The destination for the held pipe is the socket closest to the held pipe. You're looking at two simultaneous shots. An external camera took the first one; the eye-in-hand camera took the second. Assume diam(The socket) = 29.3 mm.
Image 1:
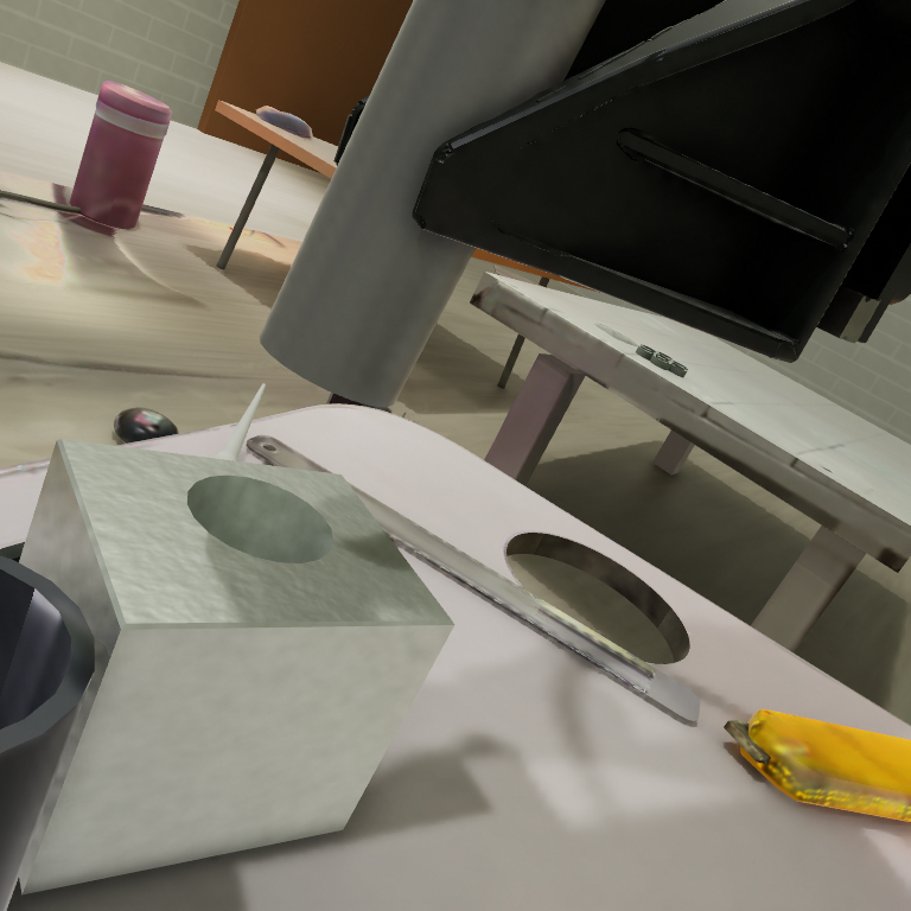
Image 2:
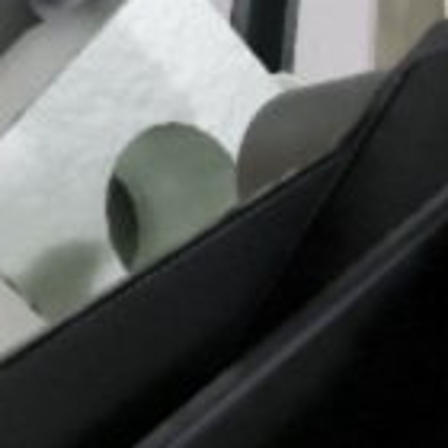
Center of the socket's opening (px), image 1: (262, 516)
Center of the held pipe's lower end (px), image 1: (329, 368)
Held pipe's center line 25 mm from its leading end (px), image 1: (390, 243)
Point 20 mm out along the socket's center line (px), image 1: (299, 429)
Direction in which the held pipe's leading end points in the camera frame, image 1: [-0.47, 0.84, 0.27]
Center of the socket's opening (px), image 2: (181, 209)
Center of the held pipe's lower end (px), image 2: (311, 182)
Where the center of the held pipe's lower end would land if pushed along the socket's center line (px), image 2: (178, 209)
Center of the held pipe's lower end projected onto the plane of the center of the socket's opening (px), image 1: (265, 518)

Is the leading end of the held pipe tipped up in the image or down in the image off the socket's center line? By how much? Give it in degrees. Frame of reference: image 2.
Up, 3 degrees

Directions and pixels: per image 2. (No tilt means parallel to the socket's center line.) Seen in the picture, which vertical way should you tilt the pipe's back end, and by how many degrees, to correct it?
Up, 3°

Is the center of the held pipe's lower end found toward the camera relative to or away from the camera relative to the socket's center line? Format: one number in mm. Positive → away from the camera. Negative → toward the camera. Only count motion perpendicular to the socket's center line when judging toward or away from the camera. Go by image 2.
-0.6

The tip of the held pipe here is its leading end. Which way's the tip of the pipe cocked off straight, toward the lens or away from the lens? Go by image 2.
Away
